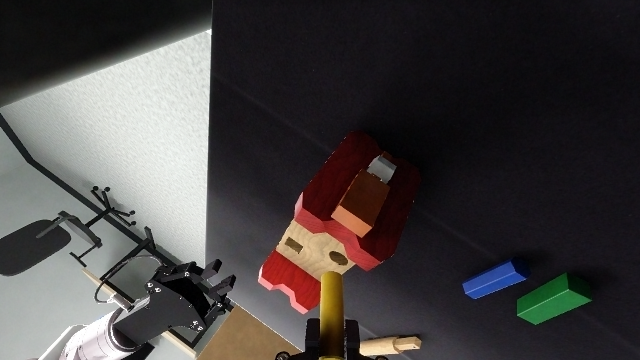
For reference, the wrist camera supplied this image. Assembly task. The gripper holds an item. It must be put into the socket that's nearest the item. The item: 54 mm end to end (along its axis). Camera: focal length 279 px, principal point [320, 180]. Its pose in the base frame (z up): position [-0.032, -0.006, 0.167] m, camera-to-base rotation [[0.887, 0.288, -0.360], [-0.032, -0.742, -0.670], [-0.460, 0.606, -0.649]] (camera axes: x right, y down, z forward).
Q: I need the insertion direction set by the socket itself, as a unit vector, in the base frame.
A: [0.00, 0.00, -1.00]
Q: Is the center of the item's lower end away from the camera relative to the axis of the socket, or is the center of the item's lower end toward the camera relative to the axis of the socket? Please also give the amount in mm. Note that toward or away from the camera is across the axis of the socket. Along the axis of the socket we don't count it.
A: 2.4 mm toward
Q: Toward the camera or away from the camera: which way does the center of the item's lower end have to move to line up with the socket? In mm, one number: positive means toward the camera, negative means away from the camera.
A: -2.4
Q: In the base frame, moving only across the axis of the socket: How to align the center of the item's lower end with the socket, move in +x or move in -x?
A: -x
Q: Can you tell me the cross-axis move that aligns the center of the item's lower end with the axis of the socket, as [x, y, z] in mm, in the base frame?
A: [-2.5, -1.8, 0.0]
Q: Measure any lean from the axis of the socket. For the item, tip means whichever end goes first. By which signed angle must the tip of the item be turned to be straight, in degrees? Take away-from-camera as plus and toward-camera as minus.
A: -6.3°
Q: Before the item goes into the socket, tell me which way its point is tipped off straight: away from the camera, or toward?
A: Away
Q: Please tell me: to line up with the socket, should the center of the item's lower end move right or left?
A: Left
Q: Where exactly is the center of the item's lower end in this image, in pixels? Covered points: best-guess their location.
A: [332, 276]
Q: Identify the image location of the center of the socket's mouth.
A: [338, 258]
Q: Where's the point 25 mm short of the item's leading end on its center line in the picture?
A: [331, 311]
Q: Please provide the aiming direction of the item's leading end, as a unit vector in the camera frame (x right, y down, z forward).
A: [0.04, -0.67, 0.74]
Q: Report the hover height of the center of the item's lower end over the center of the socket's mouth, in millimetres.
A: 16.4
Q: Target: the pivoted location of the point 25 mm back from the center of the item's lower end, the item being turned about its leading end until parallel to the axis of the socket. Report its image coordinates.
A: [316, 307]
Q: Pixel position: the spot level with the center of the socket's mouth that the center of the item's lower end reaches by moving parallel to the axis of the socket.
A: [341, 258]
